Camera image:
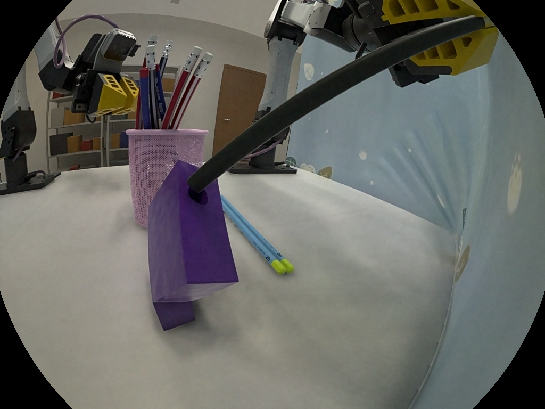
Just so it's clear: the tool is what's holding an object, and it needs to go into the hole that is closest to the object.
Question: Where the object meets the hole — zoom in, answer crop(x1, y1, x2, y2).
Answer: crop(140, 110, 260, 230)
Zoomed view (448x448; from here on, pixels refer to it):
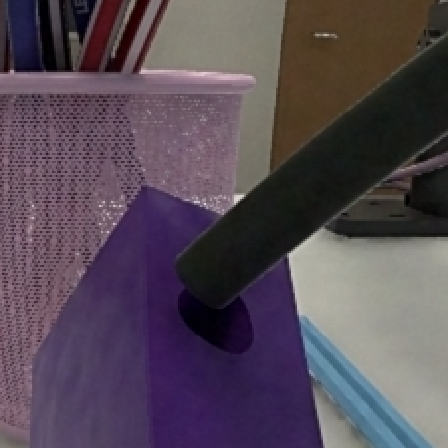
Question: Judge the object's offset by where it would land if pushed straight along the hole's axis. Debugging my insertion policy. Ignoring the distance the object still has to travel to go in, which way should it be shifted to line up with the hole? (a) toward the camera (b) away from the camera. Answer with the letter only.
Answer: b
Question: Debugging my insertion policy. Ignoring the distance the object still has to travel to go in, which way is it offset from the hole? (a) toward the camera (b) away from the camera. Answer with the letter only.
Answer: a
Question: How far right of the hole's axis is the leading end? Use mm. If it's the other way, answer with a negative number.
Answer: -3.9
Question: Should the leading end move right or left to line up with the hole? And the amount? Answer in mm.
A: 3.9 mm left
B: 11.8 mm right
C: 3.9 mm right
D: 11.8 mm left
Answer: C
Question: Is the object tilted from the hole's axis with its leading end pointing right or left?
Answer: left
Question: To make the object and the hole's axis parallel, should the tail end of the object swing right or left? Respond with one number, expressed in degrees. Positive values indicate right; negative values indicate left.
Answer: -6.6
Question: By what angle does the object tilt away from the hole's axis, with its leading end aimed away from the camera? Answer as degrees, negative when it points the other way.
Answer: -4.6
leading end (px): [203, 277]
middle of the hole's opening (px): [218, 314]
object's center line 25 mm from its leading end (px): [383, 129]
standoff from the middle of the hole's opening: 4.9 mm
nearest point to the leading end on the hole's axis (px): [241, 289]
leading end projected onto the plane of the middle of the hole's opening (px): [181, 304]
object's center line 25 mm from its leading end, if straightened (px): [356, 110]
